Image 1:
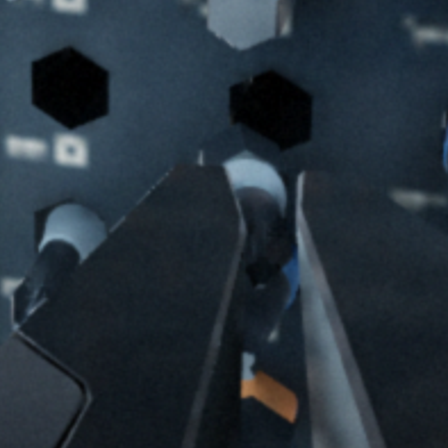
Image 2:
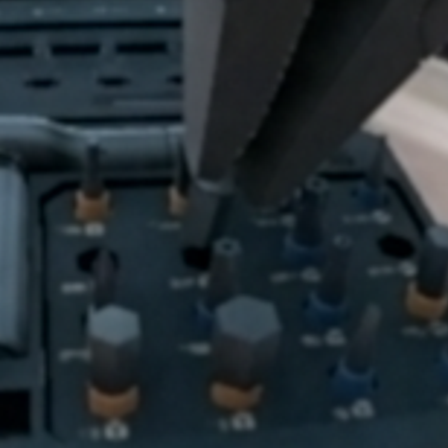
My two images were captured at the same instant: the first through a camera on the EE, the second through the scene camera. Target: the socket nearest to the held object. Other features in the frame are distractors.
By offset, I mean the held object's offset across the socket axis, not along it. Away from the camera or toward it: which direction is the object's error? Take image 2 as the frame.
Toward the camera.
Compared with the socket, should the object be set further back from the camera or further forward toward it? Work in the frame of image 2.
Further back
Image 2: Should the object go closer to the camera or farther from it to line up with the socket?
Farther
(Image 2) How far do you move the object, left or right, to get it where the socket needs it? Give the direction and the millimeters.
1.2 mm right
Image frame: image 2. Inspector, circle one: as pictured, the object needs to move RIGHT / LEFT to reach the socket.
Right
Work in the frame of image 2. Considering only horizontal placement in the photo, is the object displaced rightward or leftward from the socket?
It's displaced leftward.
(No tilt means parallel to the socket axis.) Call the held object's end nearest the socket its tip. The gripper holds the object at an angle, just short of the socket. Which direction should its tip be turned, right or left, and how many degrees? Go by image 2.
Right, 11 degrees
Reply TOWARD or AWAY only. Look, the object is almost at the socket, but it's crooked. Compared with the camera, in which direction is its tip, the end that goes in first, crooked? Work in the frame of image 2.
TOWARD
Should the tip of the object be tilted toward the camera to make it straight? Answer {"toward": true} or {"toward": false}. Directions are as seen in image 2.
{"toward": false}
